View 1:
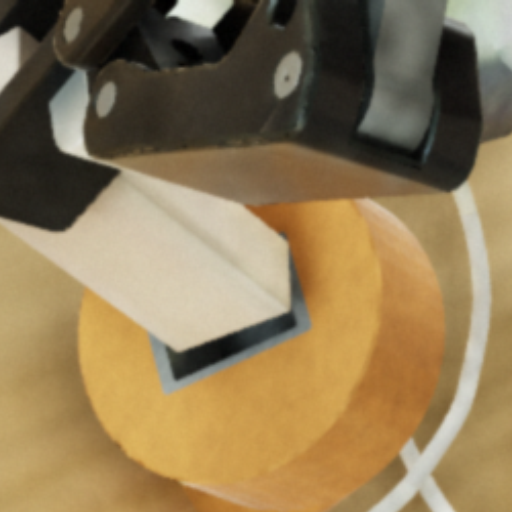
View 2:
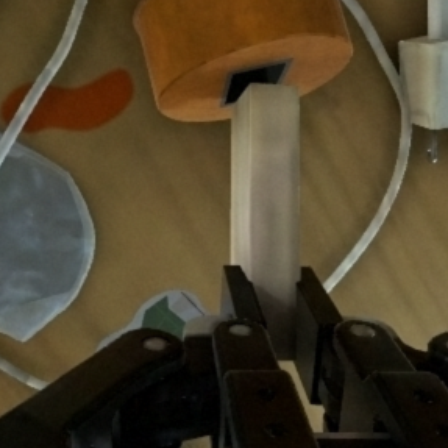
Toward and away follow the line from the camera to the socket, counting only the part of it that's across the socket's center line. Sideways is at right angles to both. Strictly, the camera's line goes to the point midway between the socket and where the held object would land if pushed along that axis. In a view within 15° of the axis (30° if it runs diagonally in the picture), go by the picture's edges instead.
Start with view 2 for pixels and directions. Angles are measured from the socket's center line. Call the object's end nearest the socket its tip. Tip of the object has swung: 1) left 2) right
2
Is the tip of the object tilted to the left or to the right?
The tip is tilted to the right.
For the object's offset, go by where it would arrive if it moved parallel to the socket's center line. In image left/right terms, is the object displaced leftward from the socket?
No
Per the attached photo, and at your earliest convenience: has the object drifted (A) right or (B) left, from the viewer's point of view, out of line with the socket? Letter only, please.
A
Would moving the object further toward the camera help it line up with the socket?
No
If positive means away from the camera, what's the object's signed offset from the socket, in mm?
-4.6 mm
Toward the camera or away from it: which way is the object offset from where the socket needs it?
Toward
